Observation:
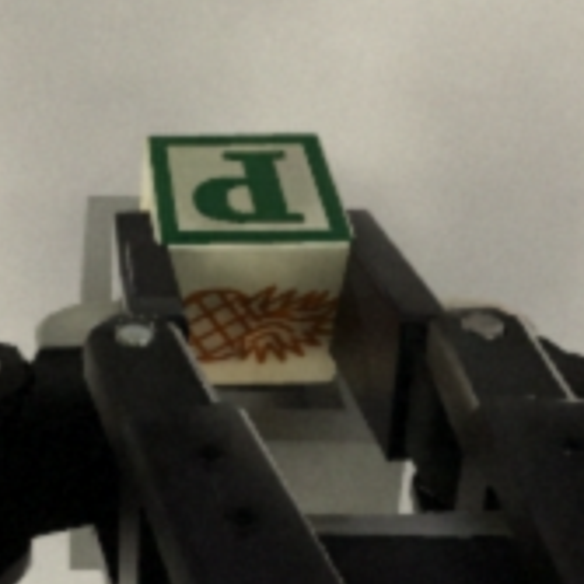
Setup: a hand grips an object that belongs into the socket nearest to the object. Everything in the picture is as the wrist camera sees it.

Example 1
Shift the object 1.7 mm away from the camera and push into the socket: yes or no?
No. Swing the object's tail end 15° away from the camera, pivoting on its leading end. Twist it 3° clockwise, as seen from its tail end. Then make that move, and guide it straight in.

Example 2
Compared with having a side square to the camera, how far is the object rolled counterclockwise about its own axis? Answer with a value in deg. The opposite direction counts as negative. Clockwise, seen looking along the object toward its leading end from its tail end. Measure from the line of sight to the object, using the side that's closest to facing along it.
12
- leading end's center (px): (229, 322)
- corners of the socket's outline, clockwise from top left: (134, 307), (311, 311), (346, 410), (137, 406)
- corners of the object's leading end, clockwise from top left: (138, 267), (299, 265), (333, 385), (149, 388)
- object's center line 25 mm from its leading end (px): (241, 207)
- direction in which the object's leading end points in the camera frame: [0.00, 0.81, 0.58]
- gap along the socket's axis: 7.2 mm
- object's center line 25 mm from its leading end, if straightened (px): (237, 187)
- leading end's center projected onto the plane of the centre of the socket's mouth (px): (227, 359)
